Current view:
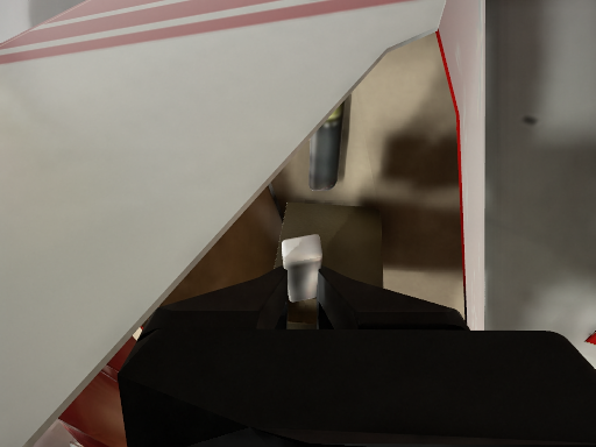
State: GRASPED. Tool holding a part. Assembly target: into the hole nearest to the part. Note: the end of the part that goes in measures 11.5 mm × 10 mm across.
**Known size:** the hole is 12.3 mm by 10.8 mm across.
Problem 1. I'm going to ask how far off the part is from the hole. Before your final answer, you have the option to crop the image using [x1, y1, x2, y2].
[220, 210, 360, 350]
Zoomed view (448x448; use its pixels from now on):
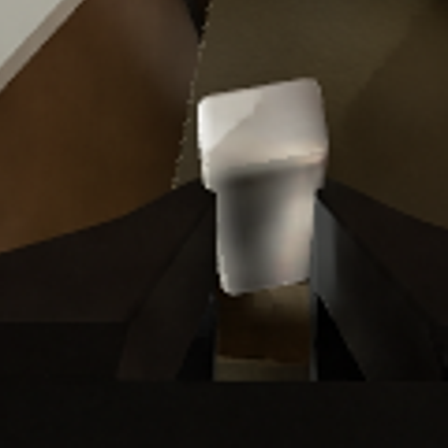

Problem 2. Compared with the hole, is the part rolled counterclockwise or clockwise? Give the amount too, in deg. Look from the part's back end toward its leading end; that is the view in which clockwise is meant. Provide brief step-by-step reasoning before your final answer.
Across its leading end, its midline runs from (218, 262) to (300, 254)
Matched to the hole, that would run from (218, 254) to (300, 262)
So it's rolled about 12° counterclockwise
Answer: 12° counterclockwise

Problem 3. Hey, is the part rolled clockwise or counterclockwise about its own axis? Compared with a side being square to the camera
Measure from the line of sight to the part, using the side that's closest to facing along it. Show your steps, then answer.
Across its leading end, its midline runs from (218, 262) to (300, 254)
Square to the camera, that would run from (218, 258) to (300, 258)
So it's rolled about 6° counterclockwise
Answer: Counterclockwise

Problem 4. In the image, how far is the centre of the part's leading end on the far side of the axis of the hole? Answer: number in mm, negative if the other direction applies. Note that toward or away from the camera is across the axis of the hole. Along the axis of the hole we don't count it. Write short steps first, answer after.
Leading end at (259, 258), hole at (259, 319)
Gap along the axis ≈ 7.2 mm
Pushed straight in, it lands at (260, 295)
Its miss has a component of 23.8 px away from the camera
Scale that way ≈ 7.24 px/mm
Offset = 23.8 / 7.24 = 3.3 mm
Answer: 3.3

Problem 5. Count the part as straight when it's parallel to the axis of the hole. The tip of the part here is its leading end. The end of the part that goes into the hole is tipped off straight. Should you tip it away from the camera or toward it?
toward

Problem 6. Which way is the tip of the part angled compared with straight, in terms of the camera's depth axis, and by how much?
Away from the camera, 7°

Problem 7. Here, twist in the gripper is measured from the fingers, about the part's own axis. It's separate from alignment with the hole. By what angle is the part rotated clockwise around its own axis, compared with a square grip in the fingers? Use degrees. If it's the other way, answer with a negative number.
-6

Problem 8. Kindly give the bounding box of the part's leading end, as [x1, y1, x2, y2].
[217, 220, 301, 298]

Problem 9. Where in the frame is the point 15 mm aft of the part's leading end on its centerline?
(258, 186)

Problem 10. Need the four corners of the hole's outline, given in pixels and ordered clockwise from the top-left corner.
(211, 276), (316, 285), (309, 364), (198, 355)

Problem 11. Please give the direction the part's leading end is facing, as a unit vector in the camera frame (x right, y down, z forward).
[0.01, 0.62, 0.78]

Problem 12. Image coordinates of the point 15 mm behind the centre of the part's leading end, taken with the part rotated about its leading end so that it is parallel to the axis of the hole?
(257, 172)
